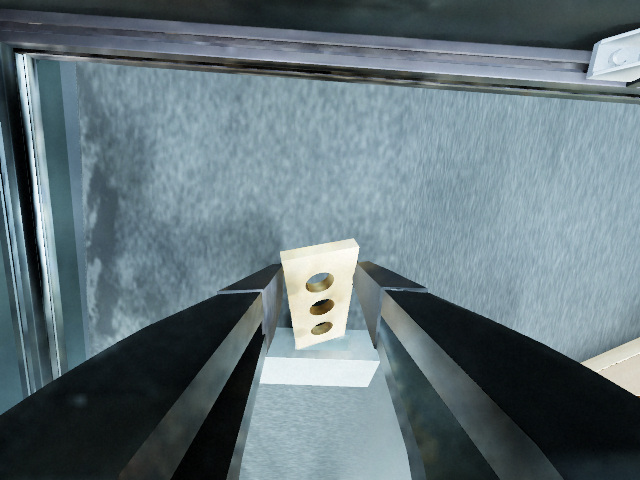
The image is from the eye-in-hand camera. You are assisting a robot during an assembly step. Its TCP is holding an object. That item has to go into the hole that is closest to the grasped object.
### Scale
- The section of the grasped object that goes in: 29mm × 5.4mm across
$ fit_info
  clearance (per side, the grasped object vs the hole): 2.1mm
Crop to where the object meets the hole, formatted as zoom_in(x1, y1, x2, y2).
zoom_in(240, 260, 380, 400)
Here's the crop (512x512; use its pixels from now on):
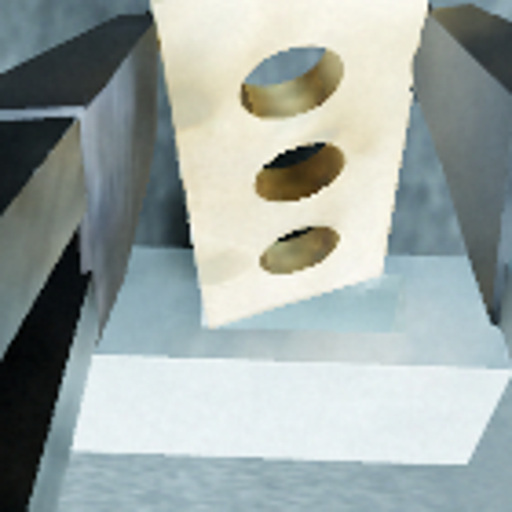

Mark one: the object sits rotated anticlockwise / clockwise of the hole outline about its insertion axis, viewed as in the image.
anticlockwise

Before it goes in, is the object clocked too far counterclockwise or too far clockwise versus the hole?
counterclockwise

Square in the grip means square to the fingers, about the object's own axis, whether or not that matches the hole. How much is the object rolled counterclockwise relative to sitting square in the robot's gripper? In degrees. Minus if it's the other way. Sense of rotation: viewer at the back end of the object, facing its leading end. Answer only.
17

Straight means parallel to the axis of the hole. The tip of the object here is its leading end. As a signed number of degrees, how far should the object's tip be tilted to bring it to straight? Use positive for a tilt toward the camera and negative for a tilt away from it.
-2°

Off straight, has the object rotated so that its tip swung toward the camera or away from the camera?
Toward the camera
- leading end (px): (292, 285)
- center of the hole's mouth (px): (304, 299)
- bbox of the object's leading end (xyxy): [201, 246, 381, 328]
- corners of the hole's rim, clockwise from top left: (207, 268), (403, 274), (407, 333), (200, 326)
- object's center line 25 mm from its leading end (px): (293, 200)
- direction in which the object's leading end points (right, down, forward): [0.00, 0.76, 0.65]
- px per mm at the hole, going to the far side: 6.2
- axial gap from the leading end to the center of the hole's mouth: 5.1 mm
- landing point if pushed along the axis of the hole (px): (292, 299)
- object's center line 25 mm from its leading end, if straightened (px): (293, 206)
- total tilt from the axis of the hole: 2 degrees
